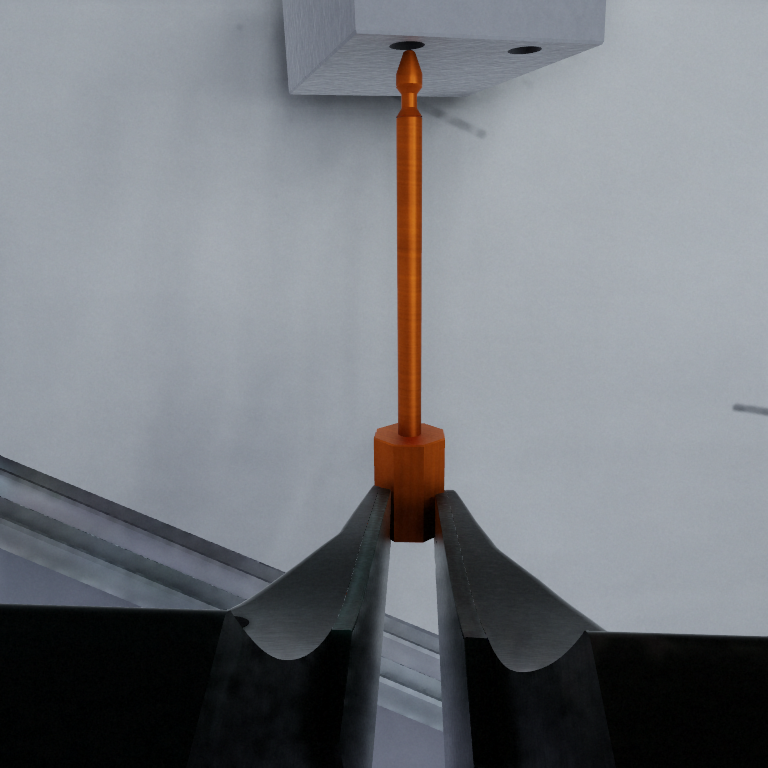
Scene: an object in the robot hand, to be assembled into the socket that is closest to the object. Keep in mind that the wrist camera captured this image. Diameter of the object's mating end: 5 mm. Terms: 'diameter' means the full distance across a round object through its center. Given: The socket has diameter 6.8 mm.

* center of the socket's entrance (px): (407, 45)
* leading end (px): (409, 50)
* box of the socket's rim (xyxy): [389, 41, 425, 49]
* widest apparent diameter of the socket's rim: 36 px
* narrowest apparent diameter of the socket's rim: 9 px
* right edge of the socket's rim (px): (425, 44)
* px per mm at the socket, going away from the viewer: 1.3
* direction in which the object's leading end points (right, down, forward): [-0.01, -0.97, -0.25]
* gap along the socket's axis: 1.6 mm
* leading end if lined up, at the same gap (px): (407, 54)
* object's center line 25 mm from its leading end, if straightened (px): (412, 190)
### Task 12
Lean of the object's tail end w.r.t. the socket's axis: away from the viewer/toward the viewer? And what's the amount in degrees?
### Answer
1.1 degrees toward
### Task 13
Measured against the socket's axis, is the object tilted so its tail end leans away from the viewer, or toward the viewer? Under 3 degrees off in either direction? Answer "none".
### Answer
none
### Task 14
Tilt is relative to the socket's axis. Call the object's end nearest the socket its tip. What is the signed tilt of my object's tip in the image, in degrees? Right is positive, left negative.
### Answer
1.5°
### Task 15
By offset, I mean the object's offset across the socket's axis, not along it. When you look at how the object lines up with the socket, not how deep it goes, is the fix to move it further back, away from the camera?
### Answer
Yes
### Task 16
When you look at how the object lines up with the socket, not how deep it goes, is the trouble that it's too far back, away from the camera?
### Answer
No
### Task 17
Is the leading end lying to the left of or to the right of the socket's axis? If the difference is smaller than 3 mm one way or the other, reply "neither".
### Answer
neither
